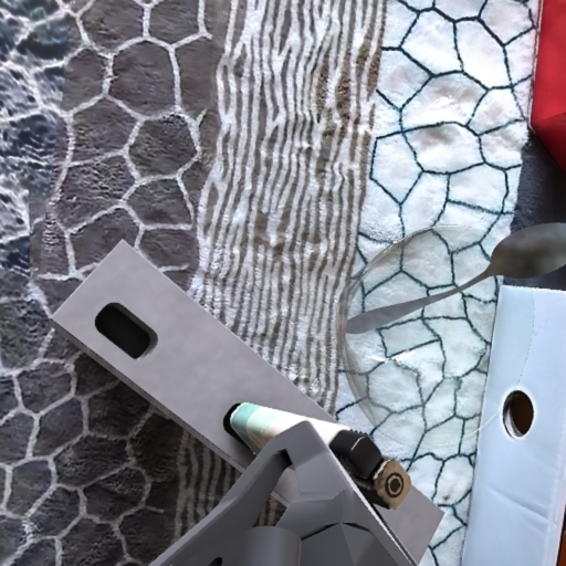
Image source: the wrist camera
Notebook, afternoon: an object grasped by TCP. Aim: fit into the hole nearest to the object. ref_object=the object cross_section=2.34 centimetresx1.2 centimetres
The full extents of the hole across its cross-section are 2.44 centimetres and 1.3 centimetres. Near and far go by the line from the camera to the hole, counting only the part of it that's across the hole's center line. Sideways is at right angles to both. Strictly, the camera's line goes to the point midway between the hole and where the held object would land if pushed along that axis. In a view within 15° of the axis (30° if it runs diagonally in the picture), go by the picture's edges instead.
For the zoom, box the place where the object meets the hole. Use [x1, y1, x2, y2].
[200, 330, 430, 560]
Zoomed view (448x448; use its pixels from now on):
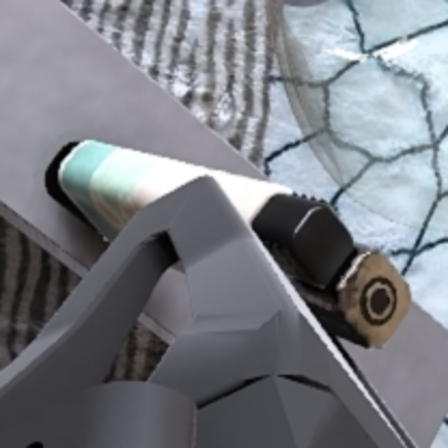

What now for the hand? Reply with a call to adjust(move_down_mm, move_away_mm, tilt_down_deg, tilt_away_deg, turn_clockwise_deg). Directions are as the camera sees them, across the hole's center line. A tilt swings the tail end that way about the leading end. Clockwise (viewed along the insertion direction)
adjust(0.3, -0.4, 1, -5, -9)

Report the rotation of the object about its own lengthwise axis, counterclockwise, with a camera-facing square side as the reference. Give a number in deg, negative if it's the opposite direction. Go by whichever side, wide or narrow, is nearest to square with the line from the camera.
-27

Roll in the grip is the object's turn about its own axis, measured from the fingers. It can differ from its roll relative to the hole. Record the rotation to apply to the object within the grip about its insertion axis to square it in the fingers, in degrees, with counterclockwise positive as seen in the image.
-2°

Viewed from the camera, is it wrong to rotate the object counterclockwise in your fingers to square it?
Yes

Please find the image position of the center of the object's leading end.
(103, 192)

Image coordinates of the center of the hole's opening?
(98, 192)

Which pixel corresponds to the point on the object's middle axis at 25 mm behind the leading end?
(163, 212)

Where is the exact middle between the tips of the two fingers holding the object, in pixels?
(222, 253)

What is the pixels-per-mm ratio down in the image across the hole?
5.0

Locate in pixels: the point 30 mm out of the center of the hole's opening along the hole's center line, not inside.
(157, 213)

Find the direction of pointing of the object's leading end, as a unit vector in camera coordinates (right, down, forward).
[-0.49, 0.09, 0.87]

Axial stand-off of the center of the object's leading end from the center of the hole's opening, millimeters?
1.8 mm

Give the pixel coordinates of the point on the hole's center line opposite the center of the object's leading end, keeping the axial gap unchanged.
(101, 193)

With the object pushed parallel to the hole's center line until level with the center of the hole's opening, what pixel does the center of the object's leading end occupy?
(100, 191)

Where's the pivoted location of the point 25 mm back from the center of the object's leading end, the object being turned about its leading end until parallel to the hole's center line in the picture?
(152, 210)
